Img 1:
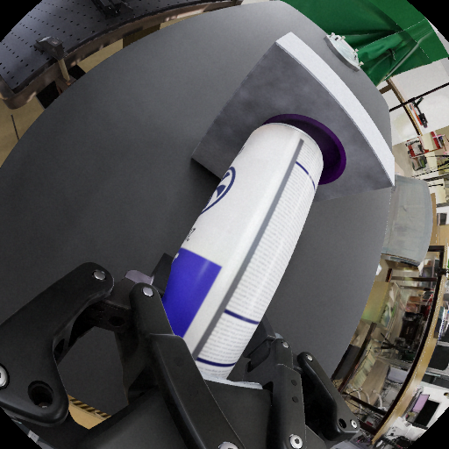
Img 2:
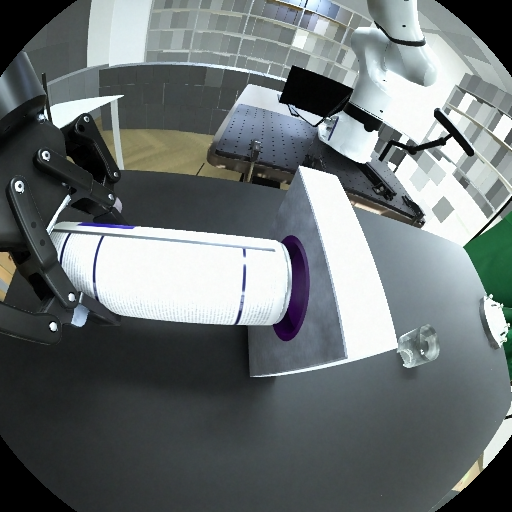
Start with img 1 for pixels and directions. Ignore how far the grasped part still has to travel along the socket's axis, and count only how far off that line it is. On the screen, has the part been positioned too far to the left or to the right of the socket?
It has been positioned too far to the left.

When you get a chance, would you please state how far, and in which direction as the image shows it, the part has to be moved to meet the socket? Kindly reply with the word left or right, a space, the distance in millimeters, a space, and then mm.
right 9.7 mm

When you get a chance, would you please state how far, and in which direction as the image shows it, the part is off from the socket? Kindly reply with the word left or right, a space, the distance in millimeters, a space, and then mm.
left 9.7 mm

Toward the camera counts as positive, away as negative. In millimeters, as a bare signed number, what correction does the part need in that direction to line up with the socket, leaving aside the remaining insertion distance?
3.3

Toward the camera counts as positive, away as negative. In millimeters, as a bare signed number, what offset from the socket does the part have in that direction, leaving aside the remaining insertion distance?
-3.3
